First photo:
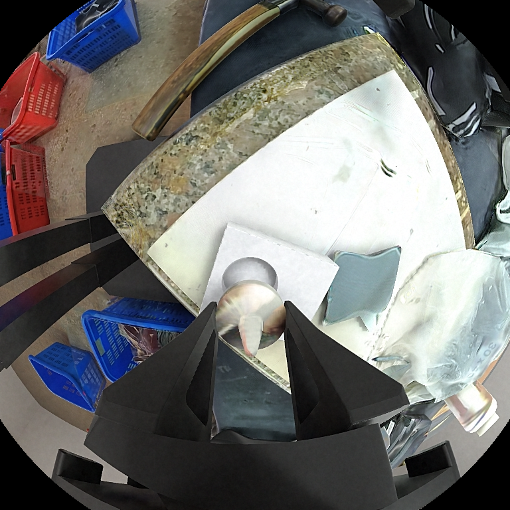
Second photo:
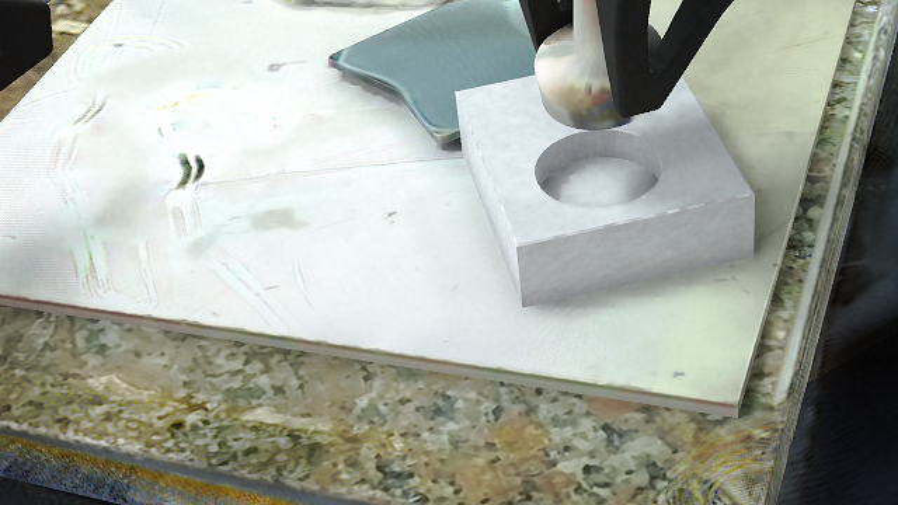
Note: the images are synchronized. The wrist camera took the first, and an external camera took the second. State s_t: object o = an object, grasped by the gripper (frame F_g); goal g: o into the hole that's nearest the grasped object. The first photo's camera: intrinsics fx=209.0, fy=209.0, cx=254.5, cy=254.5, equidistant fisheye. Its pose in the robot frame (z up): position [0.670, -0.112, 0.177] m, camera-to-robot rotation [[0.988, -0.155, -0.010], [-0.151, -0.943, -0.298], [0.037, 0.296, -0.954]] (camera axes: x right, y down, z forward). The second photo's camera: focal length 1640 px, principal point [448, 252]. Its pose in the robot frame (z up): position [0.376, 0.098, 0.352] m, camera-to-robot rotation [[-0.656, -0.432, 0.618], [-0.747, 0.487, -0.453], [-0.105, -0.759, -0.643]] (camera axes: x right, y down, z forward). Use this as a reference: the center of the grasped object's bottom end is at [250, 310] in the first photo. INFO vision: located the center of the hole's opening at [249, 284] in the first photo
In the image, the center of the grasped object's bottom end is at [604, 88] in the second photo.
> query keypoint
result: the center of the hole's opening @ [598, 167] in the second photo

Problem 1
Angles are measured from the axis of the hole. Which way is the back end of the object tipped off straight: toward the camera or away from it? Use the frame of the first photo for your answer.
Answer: The back end is tipped toward the camera.
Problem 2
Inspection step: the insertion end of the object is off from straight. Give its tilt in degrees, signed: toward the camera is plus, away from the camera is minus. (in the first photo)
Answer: -8°
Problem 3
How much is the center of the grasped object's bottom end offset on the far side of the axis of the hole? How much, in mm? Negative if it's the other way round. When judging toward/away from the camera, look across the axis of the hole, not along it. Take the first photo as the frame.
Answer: 4
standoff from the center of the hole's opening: 27 mm
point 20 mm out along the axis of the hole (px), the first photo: [250, 298]
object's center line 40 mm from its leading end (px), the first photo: [251, 351]
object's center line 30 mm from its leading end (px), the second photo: [588, 7]
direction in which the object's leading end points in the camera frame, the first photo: [-0.02, -0.15, 0.99]
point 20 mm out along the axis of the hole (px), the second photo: [595, 113]
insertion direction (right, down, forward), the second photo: [0.11, 0.76, 0.64]
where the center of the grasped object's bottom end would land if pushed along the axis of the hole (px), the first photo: [249, 289]
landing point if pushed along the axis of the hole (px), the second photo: [608, 162]
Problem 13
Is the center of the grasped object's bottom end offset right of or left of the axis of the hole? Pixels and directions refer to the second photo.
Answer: right
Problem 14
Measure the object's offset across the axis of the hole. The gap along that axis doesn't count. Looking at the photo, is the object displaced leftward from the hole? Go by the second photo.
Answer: No
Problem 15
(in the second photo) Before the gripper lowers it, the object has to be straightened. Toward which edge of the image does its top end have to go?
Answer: Right
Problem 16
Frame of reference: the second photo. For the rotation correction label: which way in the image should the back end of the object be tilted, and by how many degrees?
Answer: Right, 6°
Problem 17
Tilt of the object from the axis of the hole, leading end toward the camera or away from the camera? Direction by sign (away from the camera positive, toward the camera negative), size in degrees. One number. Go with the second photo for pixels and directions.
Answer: 6
